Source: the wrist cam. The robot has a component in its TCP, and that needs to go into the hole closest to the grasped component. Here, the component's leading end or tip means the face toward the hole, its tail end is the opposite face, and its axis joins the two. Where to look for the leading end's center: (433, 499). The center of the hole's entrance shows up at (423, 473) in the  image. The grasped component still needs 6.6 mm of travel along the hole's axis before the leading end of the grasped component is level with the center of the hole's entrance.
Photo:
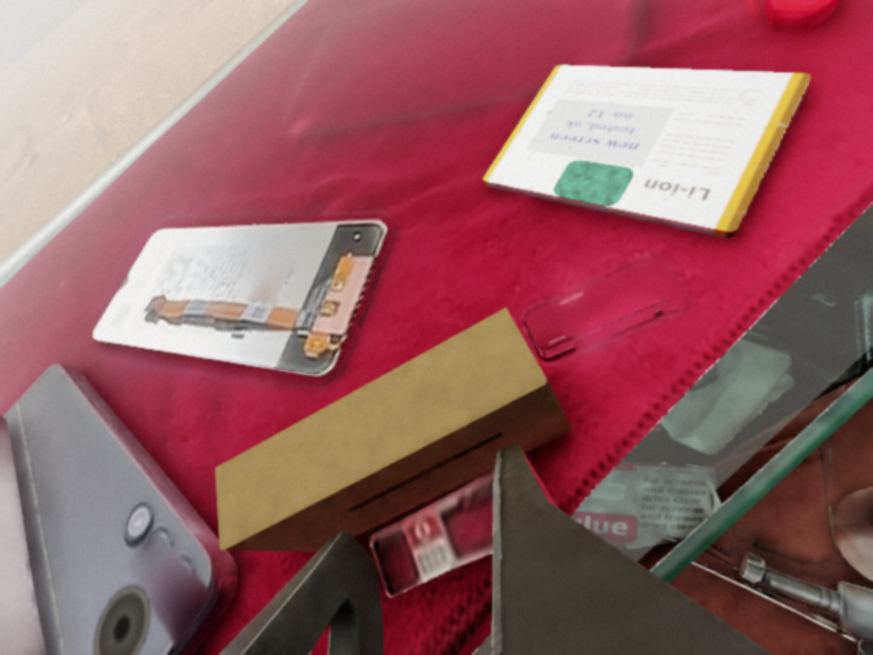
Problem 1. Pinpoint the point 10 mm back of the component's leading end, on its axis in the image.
(450, 542)
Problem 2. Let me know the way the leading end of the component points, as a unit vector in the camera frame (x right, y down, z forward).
[-0.40, -0.83, 0.39]
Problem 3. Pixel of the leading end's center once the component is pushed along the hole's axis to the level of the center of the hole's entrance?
(424, 473)
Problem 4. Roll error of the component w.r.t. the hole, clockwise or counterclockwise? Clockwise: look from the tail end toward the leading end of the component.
counterclockwise
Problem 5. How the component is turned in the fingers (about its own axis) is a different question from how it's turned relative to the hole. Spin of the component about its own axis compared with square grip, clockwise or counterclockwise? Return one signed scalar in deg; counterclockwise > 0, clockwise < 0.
+10
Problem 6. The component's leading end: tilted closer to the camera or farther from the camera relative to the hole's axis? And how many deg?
10° closer
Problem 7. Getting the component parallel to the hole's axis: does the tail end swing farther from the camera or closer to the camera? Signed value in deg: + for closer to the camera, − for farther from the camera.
+10
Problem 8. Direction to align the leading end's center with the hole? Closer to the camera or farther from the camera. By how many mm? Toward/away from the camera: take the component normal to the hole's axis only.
0.2 mm closer
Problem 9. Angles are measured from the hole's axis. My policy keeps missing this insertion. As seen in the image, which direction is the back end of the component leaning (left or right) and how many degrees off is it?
Right, 4 degrees
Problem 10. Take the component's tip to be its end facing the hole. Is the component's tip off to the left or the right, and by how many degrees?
The left, 4°
